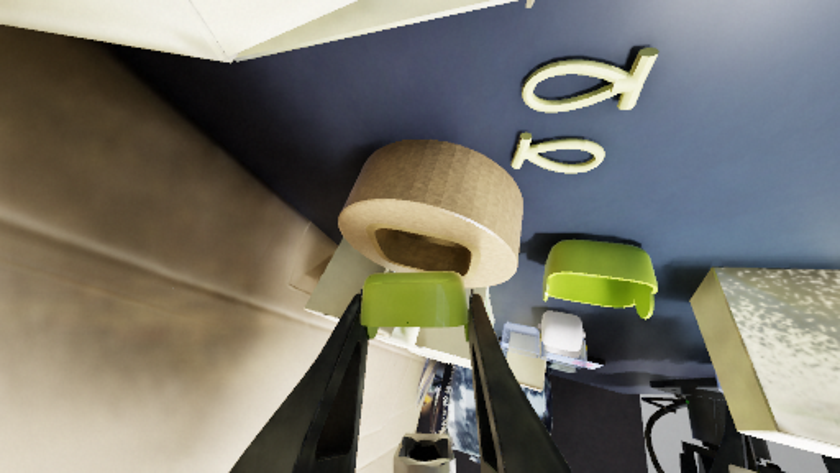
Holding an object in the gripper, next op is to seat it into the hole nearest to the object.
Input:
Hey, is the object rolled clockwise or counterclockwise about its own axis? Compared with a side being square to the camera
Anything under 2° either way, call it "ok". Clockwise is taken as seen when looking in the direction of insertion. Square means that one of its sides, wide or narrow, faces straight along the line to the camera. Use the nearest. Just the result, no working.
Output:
counterclockwise
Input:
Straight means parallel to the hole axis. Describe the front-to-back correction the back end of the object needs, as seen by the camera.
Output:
Leaning toward the camera
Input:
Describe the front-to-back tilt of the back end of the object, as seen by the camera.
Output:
Leaning away from the camera
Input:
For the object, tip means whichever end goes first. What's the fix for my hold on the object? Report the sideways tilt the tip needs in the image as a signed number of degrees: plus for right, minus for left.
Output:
18°
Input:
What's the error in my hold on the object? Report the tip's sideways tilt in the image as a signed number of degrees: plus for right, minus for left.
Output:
-18°
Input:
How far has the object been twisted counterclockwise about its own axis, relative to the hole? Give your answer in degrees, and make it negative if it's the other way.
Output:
6
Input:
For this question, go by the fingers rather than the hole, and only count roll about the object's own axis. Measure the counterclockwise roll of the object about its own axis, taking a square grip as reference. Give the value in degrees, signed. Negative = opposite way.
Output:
7
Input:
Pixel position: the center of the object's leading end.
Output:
(416, 272)
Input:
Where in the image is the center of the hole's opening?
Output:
(423, 255)
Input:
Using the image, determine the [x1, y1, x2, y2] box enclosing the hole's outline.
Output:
[375, 228, 471, 276]
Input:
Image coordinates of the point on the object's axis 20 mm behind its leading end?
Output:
(417, 315)
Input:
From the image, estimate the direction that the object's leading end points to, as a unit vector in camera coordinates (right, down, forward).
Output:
[-0.02, -0.98, 0.17]
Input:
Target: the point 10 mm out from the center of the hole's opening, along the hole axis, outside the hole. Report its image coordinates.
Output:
(417, 273)
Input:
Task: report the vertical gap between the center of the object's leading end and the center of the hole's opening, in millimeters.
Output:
10.5
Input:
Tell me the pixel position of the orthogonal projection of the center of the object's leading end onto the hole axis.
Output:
(417, 274)
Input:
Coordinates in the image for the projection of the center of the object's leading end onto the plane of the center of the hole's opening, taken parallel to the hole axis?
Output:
(422, 252)
